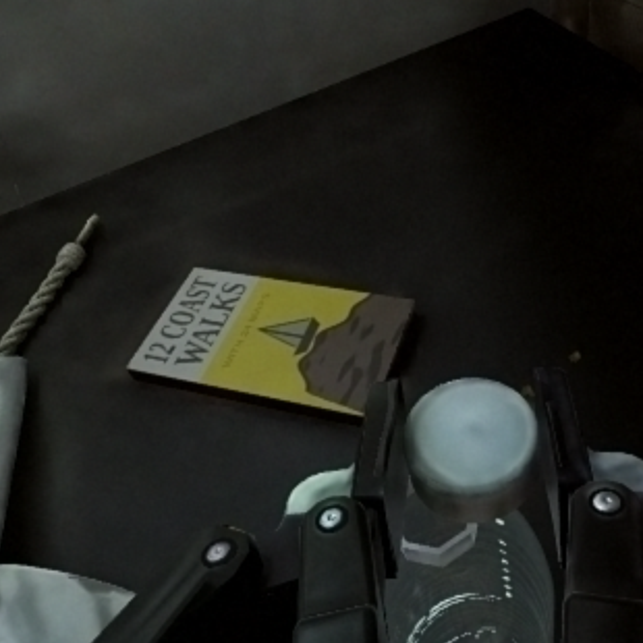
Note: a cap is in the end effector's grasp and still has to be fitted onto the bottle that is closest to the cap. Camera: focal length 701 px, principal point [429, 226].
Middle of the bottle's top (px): [431, 506]
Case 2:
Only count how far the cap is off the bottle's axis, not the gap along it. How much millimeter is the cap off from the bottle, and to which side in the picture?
12 mm to the right
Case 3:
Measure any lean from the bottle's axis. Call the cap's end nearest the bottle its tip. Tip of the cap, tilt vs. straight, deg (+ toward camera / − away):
4°
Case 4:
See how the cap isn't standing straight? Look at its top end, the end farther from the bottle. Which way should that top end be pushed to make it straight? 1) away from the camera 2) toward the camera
2
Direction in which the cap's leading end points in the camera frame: [0.13, 0.77, 0.63]
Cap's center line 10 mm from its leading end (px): [469, 435]
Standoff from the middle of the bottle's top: 28 mm
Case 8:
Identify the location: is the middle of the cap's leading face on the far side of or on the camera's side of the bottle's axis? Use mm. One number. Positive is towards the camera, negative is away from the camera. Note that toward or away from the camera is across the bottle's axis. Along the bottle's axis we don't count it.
5
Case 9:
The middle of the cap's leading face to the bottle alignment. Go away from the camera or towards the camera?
Away
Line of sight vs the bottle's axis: 25 degrees
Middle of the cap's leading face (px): [474, 461]
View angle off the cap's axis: 32 degrees
